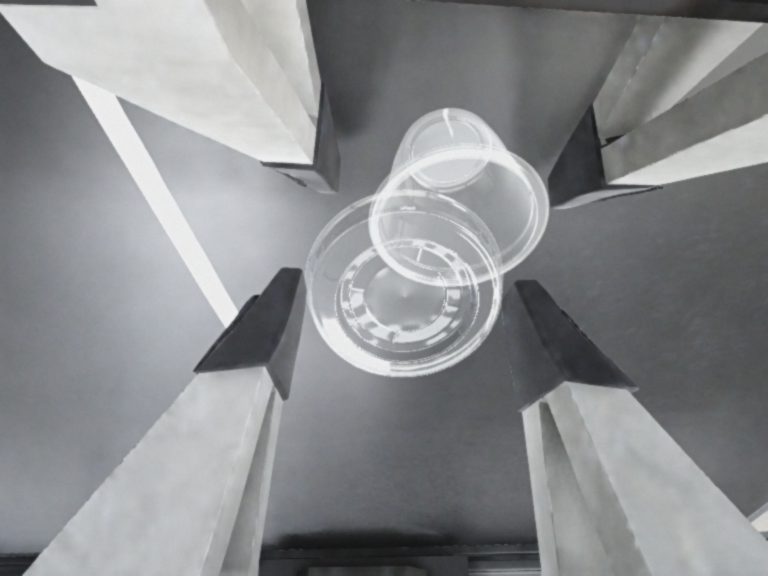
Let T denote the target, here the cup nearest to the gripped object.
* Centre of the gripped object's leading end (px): (404, 287)
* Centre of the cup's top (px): (457, 227)
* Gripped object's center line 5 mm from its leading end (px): (405, 298)
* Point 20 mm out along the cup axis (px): (466, 286)
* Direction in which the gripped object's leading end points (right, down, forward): [-0.02, -0.48, 0.88]
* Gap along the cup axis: 13 mm
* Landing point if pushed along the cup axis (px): (403, 250)
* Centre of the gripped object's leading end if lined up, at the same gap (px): (462, 265)
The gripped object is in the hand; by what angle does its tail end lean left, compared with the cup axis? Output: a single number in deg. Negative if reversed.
-4
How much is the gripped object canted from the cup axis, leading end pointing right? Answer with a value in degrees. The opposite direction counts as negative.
-4
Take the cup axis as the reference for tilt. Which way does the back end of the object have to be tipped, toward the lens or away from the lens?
Away from the lens
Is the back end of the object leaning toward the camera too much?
Yes
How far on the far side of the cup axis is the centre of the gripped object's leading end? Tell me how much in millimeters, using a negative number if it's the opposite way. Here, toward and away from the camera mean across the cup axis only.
6
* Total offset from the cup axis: 15 mm
